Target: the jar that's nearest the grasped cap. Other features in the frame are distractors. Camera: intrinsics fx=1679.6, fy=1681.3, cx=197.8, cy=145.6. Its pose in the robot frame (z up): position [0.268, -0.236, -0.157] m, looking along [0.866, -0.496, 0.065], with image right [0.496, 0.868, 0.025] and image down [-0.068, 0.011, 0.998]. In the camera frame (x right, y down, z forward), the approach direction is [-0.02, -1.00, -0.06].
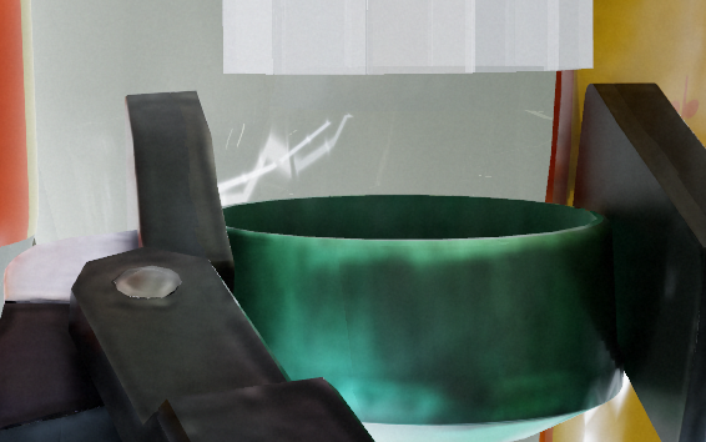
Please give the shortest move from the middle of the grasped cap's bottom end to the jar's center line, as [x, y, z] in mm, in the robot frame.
[1.6, -0.1, 0.0]

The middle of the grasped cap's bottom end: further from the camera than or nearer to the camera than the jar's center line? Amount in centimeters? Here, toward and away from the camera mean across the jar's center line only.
Hard to tell from this view: somewhere between 0.70 cm nearer and 1.50 cm further. A closer look or another angle would help.

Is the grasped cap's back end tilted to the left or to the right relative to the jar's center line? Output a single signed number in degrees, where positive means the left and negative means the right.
0.8

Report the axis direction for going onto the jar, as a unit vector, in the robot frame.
[0.00, 0.00, -1.00]

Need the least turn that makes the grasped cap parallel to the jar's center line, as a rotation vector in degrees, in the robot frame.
[-1, 0, 0]

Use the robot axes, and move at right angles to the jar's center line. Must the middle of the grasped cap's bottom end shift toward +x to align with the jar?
yes
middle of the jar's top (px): (402, 71)
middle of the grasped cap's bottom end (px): (399, 214)
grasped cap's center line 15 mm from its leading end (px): (399, 366)
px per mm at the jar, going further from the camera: 0.2
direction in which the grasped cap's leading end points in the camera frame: [-0.01, -1.00, -0.07]
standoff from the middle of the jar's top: 1.39 cm
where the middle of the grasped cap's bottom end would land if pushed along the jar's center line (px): (397, 71)
